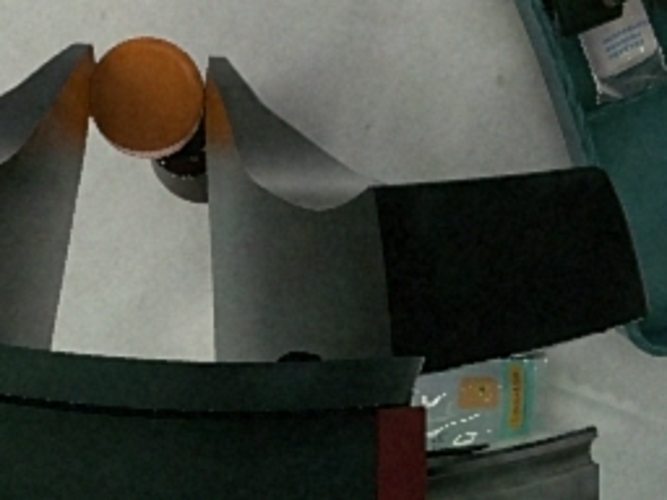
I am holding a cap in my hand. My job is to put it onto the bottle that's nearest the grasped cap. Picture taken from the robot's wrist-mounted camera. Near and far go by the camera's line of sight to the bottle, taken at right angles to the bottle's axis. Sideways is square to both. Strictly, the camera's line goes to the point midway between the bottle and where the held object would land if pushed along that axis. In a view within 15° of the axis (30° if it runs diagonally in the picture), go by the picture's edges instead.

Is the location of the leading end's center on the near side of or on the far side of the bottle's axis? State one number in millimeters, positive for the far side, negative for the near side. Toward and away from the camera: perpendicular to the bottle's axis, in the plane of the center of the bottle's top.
-2.0
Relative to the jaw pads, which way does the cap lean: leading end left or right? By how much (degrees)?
0 degrees
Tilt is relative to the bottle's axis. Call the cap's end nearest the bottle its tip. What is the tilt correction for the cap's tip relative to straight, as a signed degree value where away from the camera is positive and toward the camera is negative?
-19°
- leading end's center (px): (147, 103)
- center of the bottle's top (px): (174, 125)
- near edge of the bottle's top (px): (207, 142)
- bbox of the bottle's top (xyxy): [138, 87, 211, 164]
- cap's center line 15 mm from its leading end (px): (145, 94)
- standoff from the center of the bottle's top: 29.0 mm
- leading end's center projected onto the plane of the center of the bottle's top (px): (182, 122)
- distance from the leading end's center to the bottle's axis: 2.9 mm
